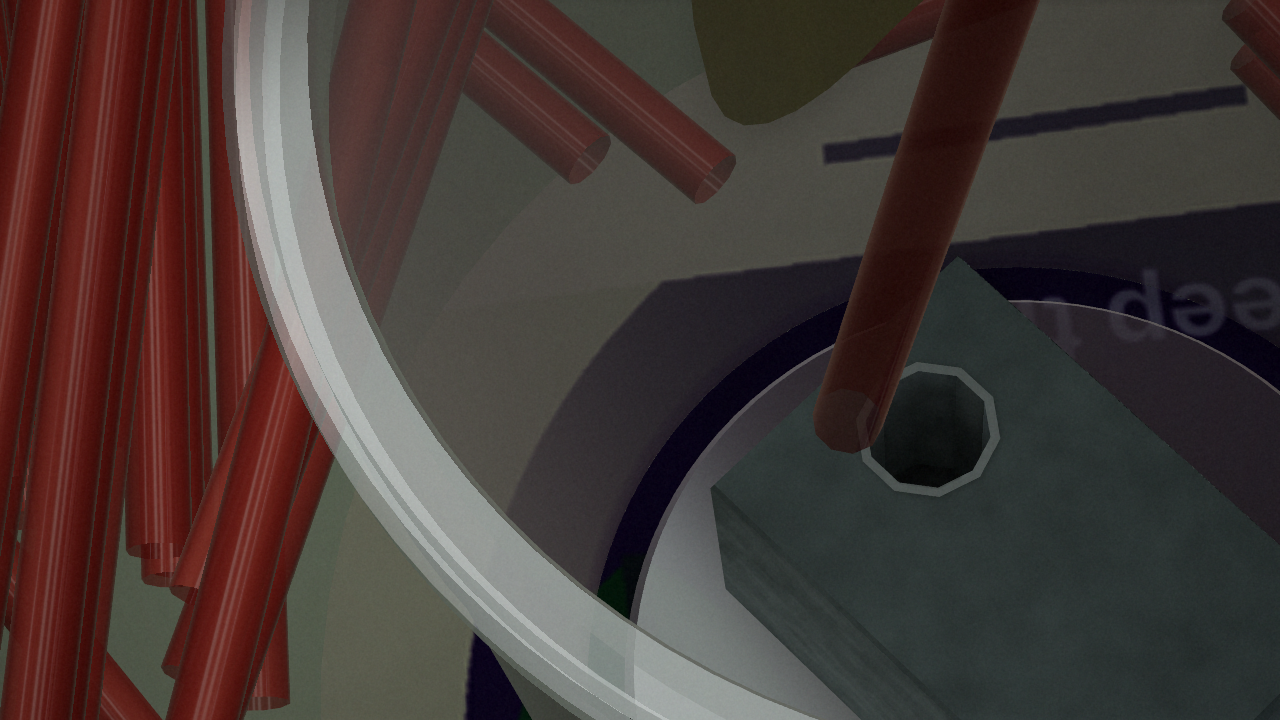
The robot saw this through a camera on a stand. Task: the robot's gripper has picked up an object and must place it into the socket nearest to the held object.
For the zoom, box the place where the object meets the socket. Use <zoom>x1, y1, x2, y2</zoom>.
<zoom>590, 230, 1010, 650</zoom>
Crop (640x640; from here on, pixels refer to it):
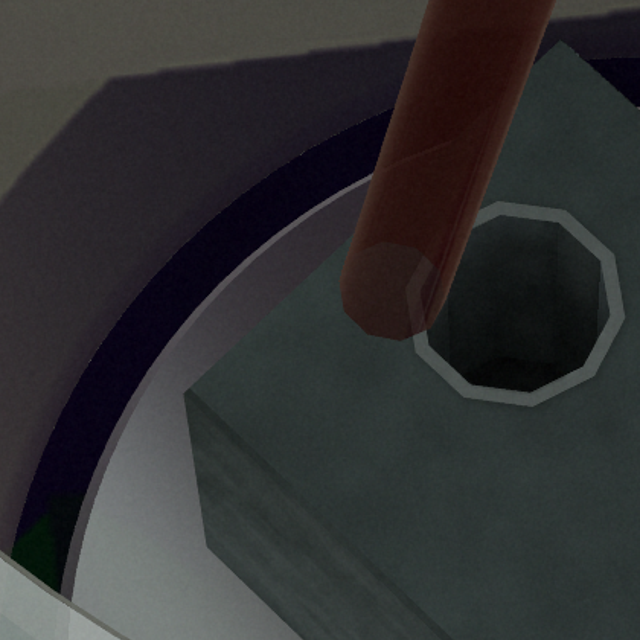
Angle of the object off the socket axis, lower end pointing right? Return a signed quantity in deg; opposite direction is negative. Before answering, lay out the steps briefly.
Lower end at (392, 291)
30 mm back along its center line: (477, 42)
If it were straight, that would be at (382, 68)
The difference has a component of 95.7 px right
At about 21.48 px/mm, that's 95.7 / 21.48 = 4.5 mm
Its rear end leans asin(4.5 / 30) = 9° that way, so its lower end points left
Answer: -9
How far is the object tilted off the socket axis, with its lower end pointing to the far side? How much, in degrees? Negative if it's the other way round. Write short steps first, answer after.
Lower end at (392, 291)
30 mm back along its center line: (477, 42)
If it were straight, that would be at (382, 68)
The difference has a component of 27.2 px to the far side
At about 19.79 px/mm, that's 27.2 / 19.79 = 1.4 mm
Its rear end leans asin(1.4 / 30) = 3° that way, so its lower end points to the near side
Answer: -3
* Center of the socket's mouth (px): (515, 303)
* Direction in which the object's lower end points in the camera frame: [-0.08, 0.40, 0.91]
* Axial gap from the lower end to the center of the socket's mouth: 1.8 mm
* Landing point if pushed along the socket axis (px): (392, 303)
